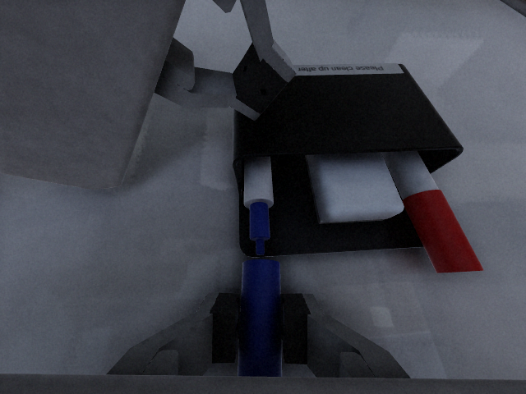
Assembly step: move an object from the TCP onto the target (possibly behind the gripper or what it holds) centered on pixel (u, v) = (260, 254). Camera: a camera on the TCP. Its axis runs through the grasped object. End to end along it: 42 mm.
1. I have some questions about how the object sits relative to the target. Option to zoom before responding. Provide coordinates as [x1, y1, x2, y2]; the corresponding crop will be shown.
[190, 220, 310, 340]
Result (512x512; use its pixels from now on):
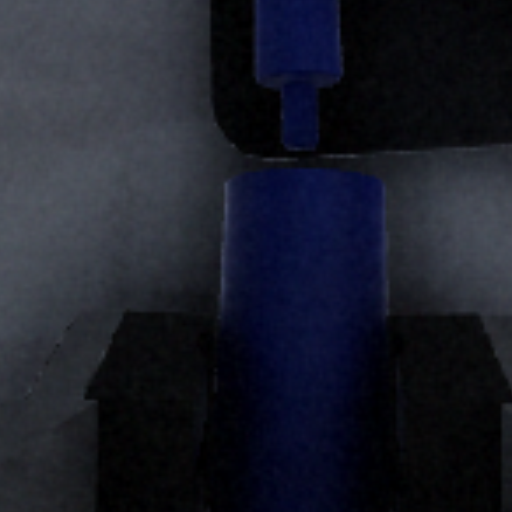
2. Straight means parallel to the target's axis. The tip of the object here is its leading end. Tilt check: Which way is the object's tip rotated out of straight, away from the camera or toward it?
The tip is rotated 7° away from the camera.
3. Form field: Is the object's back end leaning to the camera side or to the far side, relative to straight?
The back end leans 7° to the camera side.
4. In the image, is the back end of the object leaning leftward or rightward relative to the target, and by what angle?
Leftward, 4°
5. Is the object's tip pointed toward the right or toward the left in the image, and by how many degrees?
Toward the right, 4°
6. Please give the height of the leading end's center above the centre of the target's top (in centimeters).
0.42
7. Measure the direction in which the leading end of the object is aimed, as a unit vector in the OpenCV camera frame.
[0.01, -0.85, 0.53]
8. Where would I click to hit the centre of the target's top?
[301, 148]
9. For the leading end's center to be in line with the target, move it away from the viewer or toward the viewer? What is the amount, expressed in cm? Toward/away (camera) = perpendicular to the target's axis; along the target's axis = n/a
Hard to tell from this view: somewhere between 1.00 cm toward and 0.50 cm away. A closer look or another angle would help.
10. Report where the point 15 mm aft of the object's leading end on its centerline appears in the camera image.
[303, 331]
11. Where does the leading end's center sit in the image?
[305, 186]
